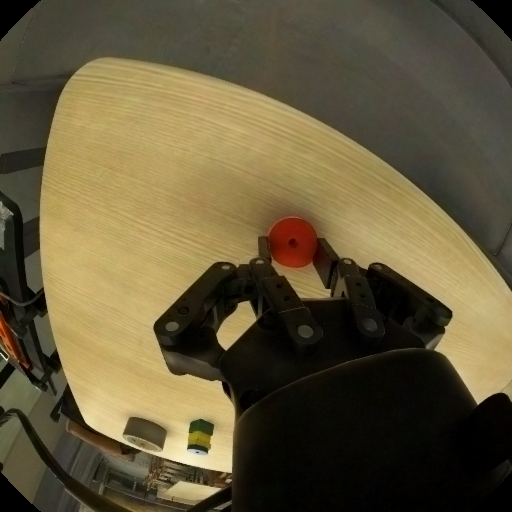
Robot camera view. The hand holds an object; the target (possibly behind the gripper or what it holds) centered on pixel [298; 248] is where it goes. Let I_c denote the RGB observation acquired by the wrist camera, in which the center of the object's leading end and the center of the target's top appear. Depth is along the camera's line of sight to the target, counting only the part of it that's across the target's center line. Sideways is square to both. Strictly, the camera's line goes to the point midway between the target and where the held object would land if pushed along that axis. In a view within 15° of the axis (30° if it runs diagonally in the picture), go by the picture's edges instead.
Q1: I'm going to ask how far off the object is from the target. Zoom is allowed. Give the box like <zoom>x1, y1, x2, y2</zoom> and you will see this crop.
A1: <zoom>220, 170, 340, 290</zoom>
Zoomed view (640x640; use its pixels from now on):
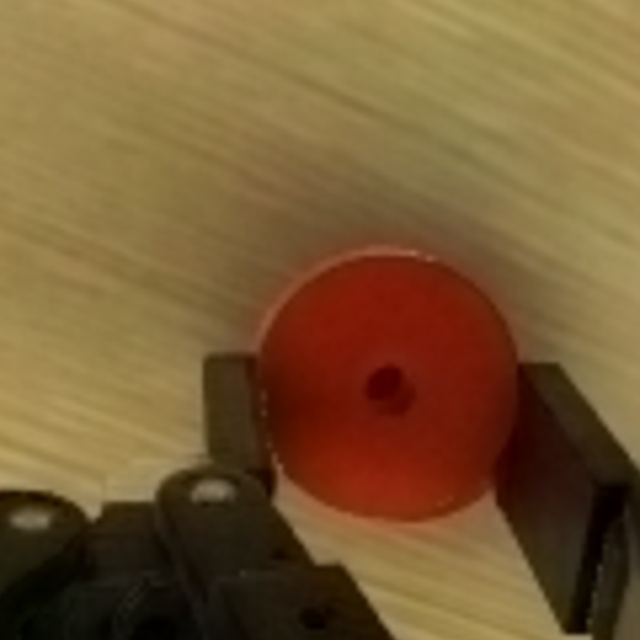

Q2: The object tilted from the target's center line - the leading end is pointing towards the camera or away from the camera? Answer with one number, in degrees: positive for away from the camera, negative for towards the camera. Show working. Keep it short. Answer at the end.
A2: Leading end at (378, 376)
10 mm back along its center line: (391, 390)
If it were straight, that would be at (388, 403)
The difference has a component of 10.1 px towards the camera
At about 6.92 px/mm, that's 10.1 / 6.92 = 1.5 mm
Its tail end leans asin(1.5 / 10) = 9° that way, so its leading end points away from the camera
Answer: 9

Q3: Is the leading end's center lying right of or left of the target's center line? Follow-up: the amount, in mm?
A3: Left, 2.9 mm

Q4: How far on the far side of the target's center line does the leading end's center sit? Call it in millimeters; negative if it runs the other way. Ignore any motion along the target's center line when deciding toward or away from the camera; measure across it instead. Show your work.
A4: Leading end at (378, 376), target at (416, 418)
Gap along the axis ≈ 10.3 mm
Pushed straight on, it lands at (370, 352)
Its miss has a component of 78.8 px towards the camera
Scale that way ≈ 6.14 px/mm
Offset = 78.8 / 6.14 = 12.8 mm
Answer: -12.8

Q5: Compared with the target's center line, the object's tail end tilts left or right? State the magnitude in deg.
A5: Right, 6°
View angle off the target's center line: 24°
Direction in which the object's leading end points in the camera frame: [-0.02, -0.25, 0.97]
